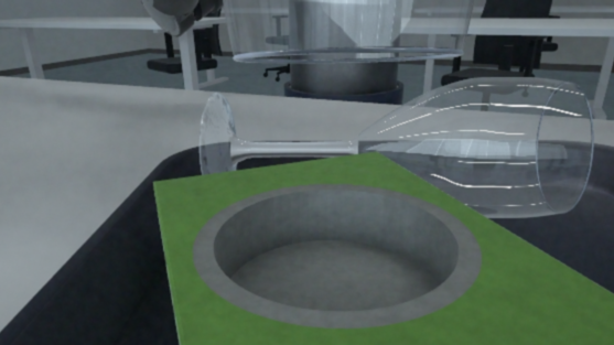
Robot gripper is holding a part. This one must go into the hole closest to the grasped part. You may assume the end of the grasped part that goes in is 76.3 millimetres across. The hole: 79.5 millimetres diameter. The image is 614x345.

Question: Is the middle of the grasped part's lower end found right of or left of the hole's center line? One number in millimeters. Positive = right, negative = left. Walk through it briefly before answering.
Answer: Lower end at x=345, y=59, hole at x=333, y=236
Gap along the axis ≈ 54.7 mm
Pushed straight in, it lands at x=341, y=213
Its miss has a component of 7.4 px right
Scale that way ≈ 2.85 px/mm
Offset = 7.4 / 2.85 = 2.6 mm
Answer: 2.6
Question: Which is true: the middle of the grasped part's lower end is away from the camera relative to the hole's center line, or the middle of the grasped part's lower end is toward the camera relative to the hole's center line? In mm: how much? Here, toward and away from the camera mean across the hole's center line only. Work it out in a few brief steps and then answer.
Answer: Lower end at x=345, y=59, hole at x=333, y=236
Gap along the axis ≈ 54.7 mm
Pushed straight in, it lands at x=341, y=213
Its miss has a component of 22.8 px away from the camera
Scale that way ≈ 1.3 px/mm
Offset = 22.8 / 1.3 = 17.5 mm
Answer: away, 17.5 mm
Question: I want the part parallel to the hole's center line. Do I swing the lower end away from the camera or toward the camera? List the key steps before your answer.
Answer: If it were straight, the part would be seen about 83° from end-on
It's seen about 92° from end-on
Its upper end leans 92 - 83 = 9° away from the camera, so its lower end points toward the camera
Answer: away
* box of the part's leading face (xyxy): [233, 53, 462, 63]
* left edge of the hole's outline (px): x=217, y=233
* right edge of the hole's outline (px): x=456, y=239
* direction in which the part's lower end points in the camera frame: [0.01, 0.97, 0.26]
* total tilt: 9°
